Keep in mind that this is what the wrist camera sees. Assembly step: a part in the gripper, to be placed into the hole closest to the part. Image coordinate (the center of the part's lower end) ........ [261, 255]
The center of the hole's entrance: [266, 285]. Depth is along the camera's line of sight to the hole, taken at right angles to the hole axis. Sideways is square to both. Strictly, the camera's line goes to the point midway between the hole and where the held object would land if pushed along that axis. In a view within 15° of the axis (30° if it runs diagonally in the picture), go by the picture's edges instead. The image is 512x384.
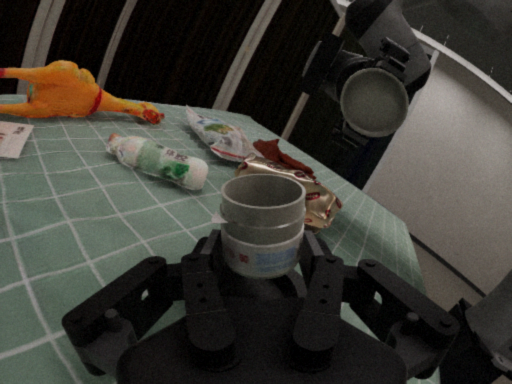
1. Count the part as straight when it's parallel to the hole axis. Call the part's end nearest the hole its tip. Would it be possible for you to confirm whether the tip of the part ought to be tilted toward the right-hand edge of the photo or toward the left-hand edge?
It ought to be tilted toward the left-hand edge.
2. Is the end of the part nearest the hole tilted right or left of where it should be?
right
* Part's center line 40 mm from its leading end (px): [263, 198]
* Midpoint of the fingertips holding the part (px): [261, 247]
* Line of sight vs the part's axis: 51°
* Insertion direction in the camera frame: [-0.44, 0.81, 0.38]
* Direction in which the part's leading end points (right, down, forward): [-0.01, 0.91, 0.41]
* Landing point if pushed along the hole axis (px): [246, 277]
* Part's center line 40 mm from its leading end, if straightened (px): [293, 205]
